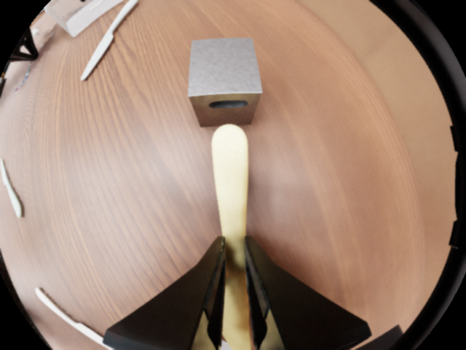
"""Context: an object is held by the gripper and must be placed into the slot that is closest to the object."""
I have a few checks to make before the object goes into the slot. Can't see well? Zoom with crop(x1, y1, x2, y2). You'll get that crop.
crop(130, 50, 350, 270)
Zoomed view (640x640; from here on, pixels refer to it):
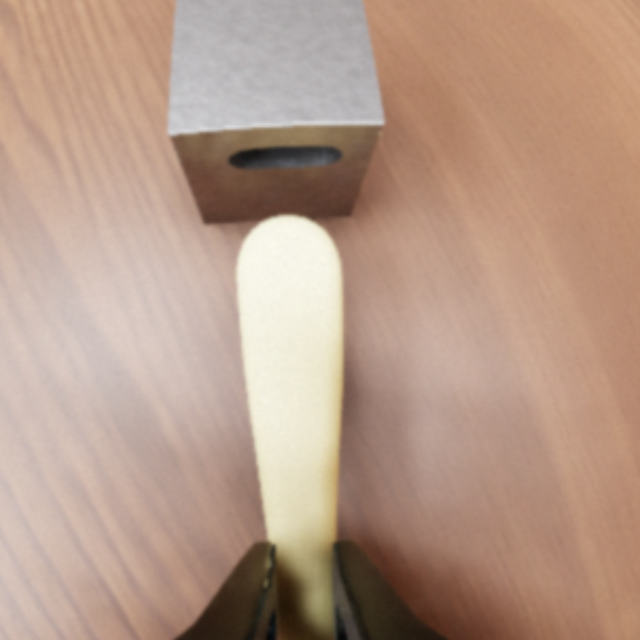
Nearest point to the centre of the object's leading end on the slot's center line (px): (288, 193)
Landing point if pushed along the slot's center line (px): (283, 184)
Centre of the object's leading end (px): (286, 217)

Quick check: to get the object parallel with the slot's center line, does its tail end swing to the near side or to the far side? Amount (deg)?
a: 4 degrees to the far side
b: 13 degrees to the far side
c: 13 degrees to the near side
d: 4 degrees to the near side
a

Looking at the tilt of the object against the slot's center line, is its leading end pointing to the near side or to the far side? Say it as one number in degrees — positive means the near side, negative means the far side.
-4
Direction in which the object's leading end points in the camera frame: [-0.06, -0.98, 0.16]
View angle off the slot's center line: 61 degrees

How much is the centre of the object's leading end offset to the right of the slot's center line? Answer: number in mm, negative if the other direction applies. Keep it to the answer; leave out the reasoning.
-0.7

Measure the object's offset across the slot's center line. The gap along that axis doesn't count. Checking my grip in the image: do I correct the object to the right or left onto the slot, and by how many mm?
Right, 0.7 mm

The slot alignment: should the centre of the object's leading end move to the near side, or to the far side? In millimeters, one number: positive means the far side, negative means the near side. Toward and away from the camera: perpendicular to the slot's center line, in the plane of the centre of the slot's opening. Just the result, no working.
-12.9

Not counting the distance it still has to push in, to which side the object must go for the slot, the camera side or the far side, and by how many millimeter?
To the camera side, 12.9 mm.

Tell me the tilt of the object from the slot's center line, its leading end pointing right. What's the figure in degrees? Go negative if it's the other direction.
+1

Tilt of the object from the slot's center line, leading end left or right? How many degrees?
1 degree right
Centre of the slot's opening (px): (285, 157)
